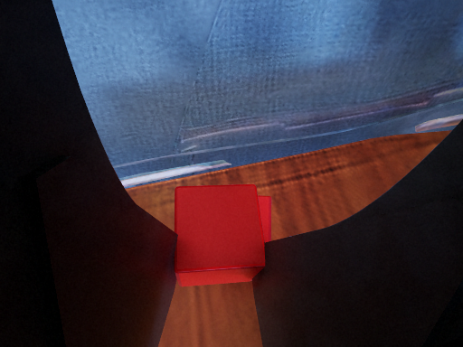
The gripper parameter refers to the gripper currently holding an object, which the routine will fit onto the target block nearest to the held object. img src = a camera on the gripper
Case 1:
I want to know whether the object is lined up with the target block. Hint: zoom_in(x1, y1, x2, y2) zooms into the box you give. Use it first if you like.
zoom_in(70, 77, 340, 347)
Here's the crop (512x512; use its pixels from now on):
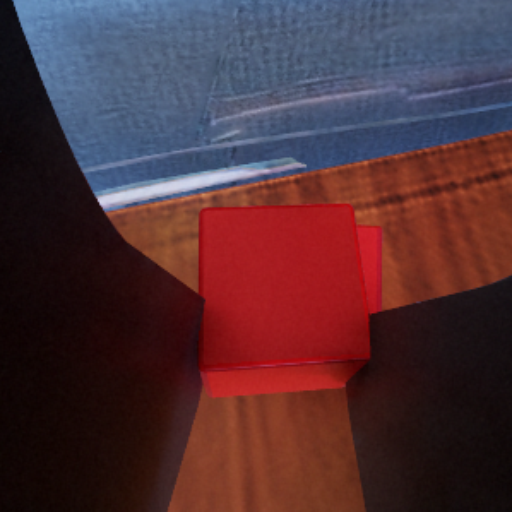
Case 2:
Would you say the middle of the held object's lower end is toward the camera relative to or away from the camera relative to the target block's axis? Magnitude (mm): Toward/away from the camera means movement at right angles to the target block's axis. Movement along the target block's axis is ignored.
15.8 mm toward
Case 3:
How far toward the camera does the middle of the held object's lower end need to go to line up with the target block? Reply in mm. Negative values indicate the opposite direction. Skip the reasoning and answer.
-15.8
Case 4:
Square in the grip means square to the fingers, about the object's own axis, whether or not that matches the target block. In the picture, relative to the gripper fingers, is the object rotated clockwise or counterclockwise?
It's rotated counterclockwise.
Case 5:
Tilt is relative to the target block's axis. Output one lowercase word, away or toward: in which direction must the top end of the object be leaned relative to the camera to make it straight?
away
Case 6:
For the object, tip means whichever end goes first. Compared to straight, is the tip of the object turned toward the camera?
No
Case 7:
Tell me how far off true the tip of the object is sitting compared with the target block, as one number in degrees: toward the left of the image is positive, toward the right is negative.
9°
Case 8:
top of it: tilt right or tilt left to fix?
left
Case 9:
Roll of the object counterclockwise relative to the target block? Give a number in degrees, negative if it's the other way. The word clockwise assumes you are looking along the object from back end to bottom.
10
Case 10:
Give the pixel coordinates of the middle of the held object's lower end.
(273, 322)
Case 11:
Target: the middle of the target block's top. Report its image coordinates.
(326, 271)
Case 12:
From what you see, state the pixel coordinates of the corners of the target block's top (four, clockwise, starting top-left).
(277, 219), (383, 224), (382, 330), (263, 323)
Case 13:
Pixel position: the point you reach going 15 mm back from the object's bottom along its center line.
(277, 302)
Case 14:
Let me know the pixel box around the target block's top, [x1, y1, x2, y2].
[263, 219, 383, 330]
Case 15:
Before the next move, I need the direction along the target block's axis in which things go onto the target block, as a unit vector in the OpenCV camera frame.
[0.06, 0.54, 0.84]
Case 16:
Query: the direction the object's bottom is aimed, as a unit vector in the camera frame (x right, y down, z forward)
[-0.11, 0.49, 0.86]
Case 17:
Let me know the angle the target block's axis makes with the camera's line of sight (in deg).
24
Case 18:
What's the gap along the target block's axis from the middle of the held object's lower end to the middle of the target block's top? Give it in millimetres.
14.1 mm
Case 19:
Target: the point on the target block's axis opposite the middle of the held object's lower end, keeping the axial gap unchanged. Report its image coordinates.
(324, 247)
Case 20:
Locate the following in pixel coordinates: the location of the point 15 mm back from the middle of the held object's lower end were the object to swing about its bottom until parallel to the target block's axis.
(265, 298)
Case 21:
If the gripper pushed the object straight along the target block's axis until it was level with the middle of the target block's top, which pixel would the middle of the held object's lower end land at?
(280, 341)
